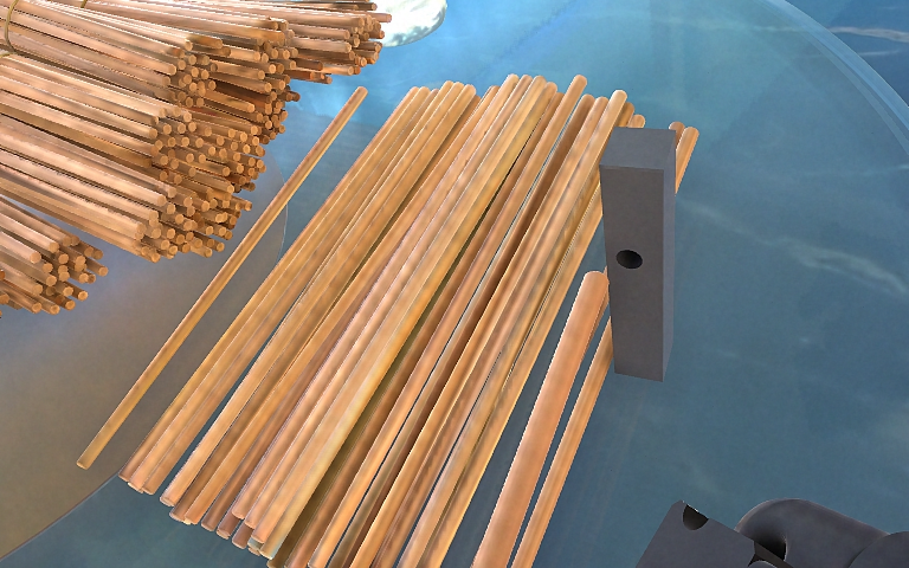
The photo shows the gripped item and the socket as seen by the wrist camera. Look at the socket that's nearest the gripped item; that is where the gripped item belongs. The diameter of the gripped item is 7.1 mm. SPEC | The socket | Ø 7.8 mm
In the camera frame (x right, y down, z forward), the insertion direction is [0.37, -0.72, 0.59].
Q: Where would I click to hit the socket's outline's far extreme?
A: (626, 268)

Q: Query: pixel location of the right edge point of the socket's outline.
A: (642, 263)

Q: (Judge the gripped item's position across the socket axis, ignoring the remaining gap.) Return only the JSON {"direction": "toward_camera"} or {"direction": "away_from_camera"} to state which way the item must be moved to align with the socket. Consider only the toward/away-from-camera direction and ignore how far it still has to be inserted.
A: {"direction": "away_from_camera"}

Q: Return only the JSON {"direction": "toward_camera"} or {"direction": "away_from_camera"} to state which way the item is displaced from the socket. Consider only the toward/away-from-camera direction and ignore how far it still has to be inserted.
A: {"direction": "toward_camera"}

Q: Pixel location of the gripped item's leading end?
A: (597, 279)

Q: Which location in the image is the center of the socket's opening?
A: (629, 259)

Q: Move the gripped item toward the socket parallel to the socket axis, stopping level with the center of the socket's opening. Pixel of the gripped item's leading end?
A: (608, 246)

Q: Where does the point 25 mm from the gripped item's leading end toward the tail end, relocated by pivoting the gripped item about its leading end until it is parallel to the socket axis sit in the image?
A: (573, 346)

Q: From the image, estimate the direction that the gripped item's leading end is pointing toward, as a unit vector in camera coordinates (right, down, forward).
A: [0.38, -0.71, 0.59]
